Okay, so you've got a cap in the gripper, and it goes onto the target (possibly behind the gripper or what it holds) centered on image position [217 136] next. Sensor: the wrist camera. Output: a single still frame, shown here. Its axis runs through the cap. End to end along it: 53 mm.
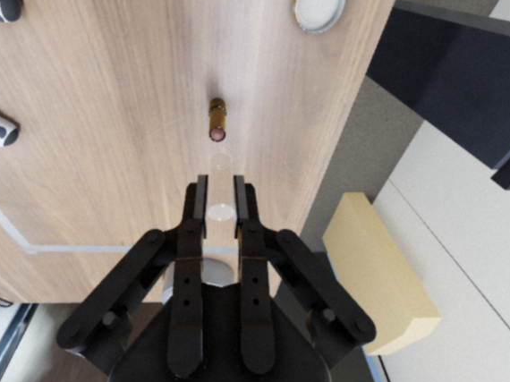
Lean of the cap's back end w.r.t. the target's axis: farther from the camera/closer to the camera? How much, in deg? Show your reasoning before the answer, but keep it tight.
If it were straight, the cap would be seen about 36° from end-on
It's seen about 41° from end-on
Its back end leans 41 - 36 = 5° farther from the camera, so its leading end points closer to the camera
=> 5 degrees farther

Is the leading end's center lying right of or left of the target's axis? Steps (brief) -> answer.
Leading end at (220, 157), target at (217, 136)
Gap along the axis ≈ 31.3 mm
Pushed straight on, it lands at (220, 136)
Its miss has a component of 2.8 px right
Scale that way ≈ 1.16 px/mm
Offset = 2.8 / 1.16 = 2.4 mm
=> Right
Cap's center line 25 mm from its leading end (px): (220, 181)
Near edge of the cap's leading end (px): (220, 148)
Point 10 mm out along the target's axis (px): (217, 142)
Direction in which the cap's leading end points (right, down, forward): [-0.03, -0.74, 0.67]
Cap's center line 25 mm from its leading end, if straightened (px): (220, 178)
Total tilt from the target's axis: 6 degrees
